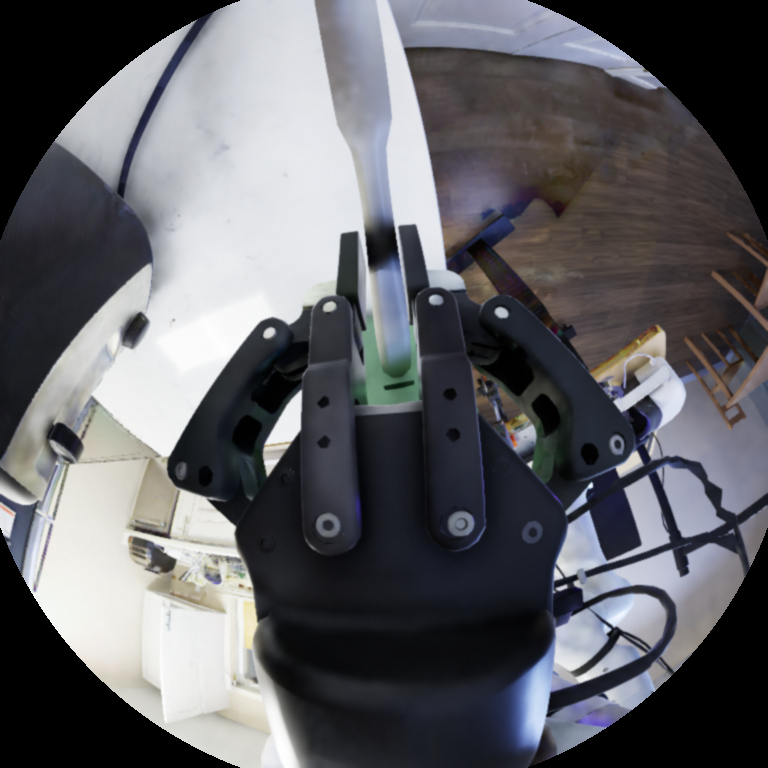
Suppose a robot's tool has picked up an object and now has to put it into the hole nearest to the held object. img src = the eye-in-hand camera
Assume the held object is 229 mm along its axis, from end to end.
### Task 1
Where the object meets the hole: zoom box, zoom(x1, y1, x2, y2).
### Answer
zoom(310, 260, 460, 410)
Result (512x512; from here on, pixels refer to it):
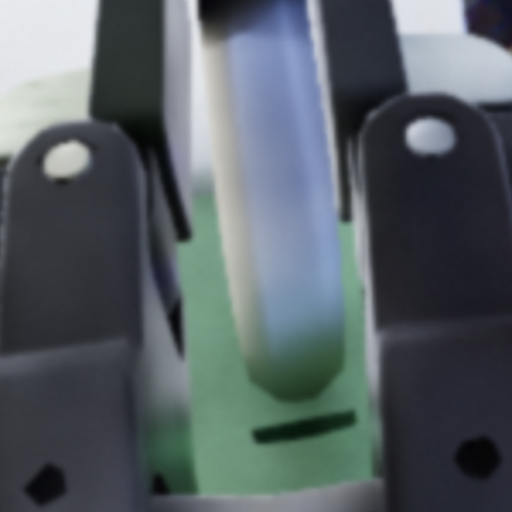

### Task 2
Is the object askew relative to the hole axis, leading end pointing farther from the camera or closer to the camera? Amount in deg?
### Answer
Farther, 1.1 degrees

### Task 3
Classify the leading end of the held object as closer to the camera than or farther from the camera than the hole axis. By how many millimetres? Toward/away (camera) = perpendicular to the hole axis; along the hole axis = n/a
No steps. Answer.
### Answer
Farther, 5.5 mm

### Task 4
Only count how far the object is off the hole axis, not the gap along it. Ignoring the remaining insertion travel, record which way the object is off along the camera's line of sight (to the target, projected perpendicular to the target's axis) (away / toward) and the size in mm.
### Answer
Away, 5.5 mm

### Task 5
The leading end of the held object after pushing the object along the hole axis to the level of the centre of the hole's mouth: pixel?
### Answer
x=300, y=405

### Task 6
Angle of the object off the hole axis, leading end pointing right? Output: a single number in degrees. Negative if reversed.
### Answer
-5.6

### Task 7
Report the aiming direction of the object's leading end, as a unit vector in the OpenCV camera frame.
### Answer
[0.11, 0.66, 0.74]

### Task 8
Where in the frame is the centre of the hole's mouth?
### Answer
x=303, y=429

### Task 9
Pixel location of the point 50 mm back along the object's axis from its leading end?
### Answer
x=269, y=148

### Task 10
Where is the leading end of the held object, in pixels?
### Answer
x=298, y=396
